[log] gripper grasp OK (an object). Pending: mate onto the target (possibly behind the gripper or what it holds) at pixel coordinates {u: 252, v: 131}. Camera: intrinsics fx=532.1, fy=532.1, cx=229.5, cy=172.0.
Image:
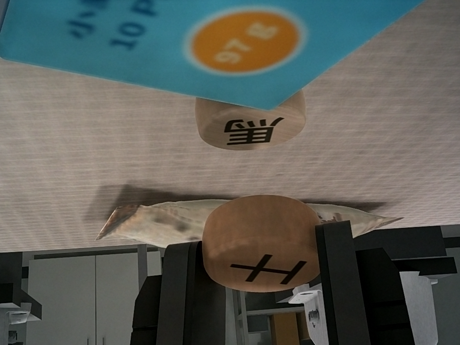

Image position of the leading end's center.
(262, 224)
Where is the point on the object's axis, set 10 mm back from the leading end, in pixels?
(263, 267)
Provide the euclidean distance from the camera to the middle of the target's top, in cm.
12.1 cm
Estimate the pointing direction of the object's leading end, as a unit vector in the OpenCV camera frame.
[0.00, -0.81, 0.59]
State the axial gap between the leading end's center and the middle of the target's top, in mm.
21.5
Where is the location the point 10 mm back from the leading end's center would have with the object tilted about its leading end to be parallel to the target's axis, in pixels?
(267, 271)
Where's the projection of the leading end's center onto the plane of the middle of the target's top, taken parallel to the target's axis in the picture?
(251, 131)
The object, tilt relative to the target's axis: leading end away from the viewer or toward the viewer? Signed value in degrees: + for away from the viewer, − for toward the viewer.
17
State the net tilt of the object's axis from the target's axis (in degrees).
17
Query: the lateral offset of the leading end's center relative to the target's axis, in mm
0.2
